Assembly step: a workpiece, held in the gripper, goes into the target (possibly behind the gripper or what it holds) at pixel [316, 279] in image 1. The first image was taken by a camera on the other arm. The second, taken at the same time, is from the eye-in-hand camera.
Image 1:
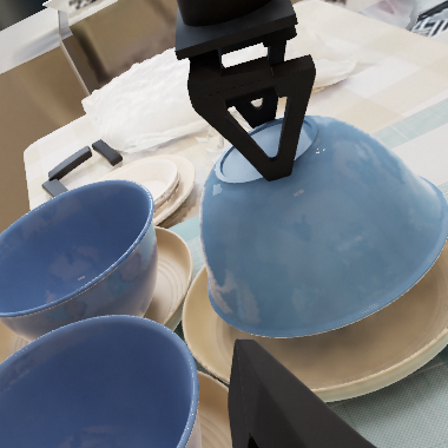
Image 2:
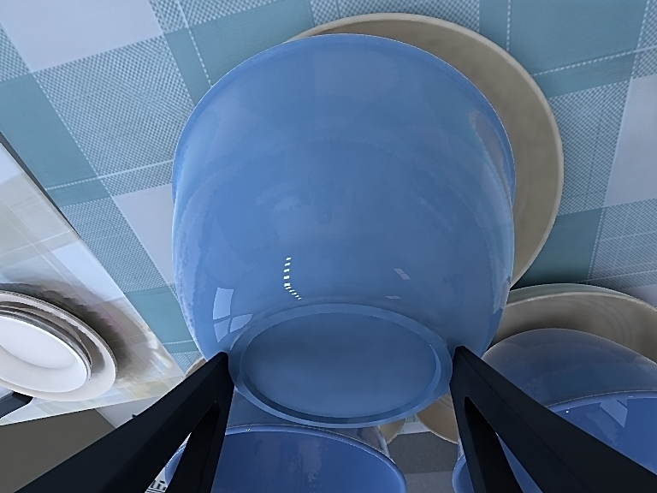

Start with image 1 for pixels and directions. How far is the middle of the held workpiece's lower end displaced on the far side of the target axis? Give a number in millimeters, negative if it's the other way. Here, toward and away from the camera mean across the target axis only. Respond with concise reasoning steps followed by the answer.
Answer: Image 1: leading end at (319, 247), target at (316, 279)
Image 2: leading end at (340, 223), target at (373, 226)
Let g be the gap along the axis, d the offset away from image 1's camera, and s the offset to the right in image 1
s ≈ 10.3 mm
In image 1 it looks 19.9 mm out along the axis: 0.79 g + 0.61 d - 0.01 s = 19.9
In image 2 it looks -16.6 mm across the axis (right is positive): -1.0 d + 0.08 s = -16.6
Solving: g = 11.9 mm, d = 17.4 mm
Final answer: 17.4
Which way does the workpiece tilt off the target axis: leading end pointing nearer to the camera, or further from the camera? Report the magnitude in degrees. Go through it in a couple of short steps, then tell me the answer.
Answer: Leading end at (319, 247)
50 mm back along its center line: (288, 192)
If it were straight, that would be at (295, 190)
The difference has a component of 0.5 px further from the camera
At about 0.77 px/mm, that's 0.5 / 0.77 = 0.6 mm
Its back end leans asin(0.6 / 50) = 1° that way, so its leading end points nearer to the camera
Final answer: Nearer, 1°
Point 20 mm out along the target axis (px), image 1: (306, 257)
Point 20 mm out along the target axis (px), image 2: (376, 246)
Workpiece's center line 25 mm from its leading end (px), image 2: (340, 254)
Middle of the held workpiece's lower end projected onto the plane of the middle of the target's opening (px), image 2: (340, 213)
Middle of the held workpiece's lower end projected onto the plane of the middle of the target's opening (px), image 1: (324, 259)
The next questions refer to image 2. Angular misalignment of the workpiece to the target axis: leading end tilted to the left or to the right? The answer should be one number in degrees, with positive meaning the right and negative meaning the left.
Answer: 1
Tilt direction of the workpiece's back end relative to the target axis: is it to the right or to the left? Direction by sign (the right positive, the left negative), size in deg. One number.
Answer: -1
